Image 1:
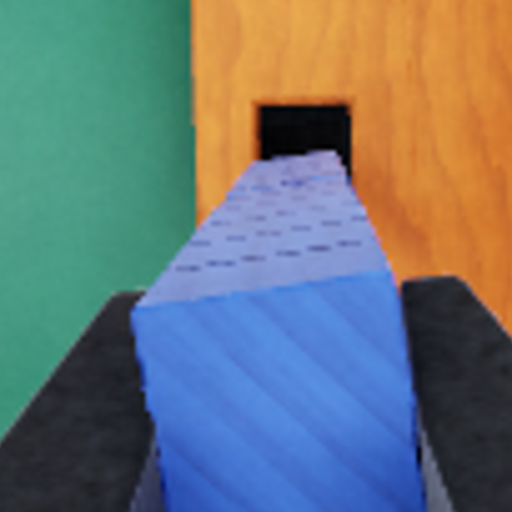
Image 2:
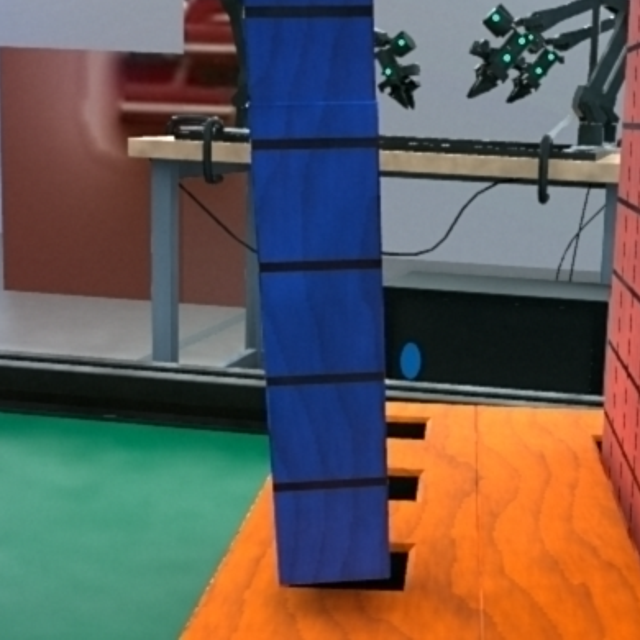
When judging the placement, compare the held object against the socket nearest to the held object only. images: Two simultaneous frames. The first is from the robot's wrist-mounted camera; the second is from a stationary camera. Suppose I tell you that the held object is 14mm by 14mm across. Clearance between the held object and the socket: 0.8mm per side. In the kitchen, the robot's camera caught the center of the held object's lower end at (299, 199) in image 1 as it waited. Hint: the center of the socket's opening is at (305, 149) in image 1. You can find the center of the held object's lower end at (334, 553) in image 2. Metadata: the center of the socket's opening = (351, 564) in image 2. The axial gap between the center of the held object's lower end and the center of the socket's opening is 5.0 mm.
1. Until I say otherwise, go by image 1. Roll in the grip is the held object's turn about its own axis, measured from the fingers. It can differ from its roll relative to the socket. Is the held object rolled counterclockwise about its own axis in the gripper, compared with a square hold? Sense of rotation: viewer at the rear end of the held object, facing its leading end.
Yes
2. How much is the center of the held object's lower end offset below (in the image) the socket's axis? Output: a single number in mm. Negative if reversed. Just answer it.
8.8
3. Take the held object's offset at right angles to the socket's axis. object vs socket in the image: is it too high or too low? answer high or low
low
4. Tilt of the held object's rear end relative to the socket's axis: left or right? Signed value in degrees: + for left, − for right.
2
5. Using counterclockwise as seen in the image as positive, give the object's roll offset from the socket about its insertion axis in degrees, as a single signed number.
7
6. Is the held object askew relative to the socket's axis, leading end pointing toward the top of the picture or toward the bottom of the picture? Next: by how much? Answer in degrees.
11° up
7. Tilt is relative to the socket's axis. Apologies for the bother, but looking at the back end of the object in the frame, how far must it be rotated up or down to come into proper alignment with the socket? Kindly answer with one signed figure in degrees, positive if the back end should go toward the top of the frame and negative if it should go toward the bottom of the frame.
+11°
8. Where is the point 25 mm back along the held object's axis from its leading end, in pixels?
(298, 214)
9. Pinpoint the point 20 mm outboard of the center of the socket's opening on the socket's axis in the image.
(309, 130)
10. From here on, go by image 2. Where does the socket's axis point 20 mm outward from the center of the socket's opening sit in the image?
(354, 425)
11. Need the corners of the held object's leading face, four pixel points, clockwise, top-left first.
(282, 528), (385, 522), (390, 579), (278, 586)
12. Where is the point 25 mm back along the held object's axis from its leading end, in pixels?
(326, 378)
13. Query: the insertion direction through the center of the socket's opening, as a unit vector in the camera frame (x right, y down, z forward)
[-0.05, 0.98, 0.17]
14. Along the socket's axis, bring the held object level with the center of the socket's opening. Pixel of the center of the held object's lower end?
(333, 589)
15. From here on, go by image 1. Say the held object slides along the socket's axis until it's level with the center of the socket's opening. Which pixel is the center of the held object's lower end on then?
(298, 203)
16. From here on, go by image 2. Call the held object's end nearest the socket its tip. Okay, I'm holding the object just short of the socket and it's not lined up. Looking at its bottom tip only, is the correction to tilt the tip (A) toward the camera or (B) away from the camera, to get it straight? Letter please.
A
